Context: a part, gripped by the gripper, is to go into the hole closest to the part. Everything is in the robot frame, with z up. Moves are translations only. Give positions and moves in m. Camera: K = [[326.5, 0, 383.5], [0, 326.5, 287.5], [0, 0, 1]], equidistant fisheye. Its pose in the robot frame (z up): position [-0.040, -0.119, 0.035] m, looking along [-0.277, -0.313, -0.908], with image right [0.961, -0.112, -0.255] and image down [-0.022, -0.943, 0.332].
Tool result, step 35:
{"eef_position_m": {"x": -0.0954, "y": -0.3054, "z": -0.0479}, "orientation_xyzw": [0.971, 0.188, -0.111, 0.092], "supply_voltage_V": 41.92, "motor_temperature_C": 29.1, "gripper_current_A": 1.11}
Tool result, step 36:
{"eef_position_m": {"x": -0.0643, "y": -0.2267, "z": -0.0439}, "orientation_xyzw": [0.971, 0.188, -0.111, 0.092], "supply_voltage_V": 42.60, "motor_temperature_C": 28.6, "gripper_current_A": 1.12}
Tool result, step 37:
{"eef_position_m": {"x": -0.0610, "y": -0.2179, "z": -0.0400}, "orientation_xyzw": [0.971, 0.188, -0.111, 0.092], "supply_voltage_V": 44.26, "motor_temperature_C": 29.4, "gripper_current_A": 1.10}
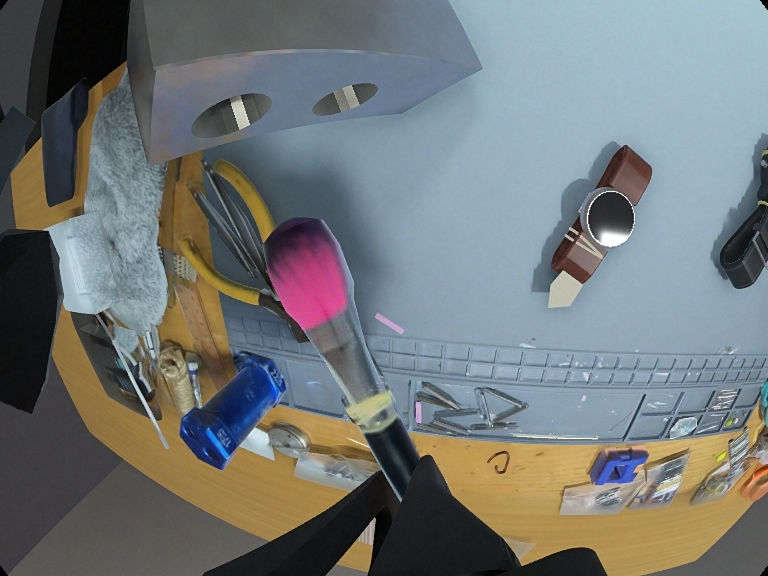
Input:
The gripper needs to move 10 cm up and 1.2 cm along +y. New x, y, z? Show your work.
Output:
Now at {"x": -0.0610, "y": -0.2179, "z": -0.0400}
Move by {"x": 0.0000, "y": 0.0120, "z": 0.1000}
x: -0.0610 + 0.0000 = -0.0610
y: -0.2179 + 0.0120 = -0.2059
z: -0.0400 + 0.1000 = 0.0600
Final answer: {"x": -0.0610, "y": -0.2059, "z": 0.0600}
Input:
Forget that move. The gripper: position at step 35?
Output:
{"x": -0.0954, "y": -0.3054, "z": -0.0479}
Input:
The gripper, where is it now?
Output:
{"x": -0.0610, "y": -0.2179, "z": -0.0400}
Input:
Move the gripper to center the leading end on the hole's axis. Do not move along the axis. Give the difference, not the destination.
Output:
{"x": 0.0014, "y": 0.0004, "z": 0.0109}
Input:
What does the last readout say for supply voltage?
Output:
44.26 V
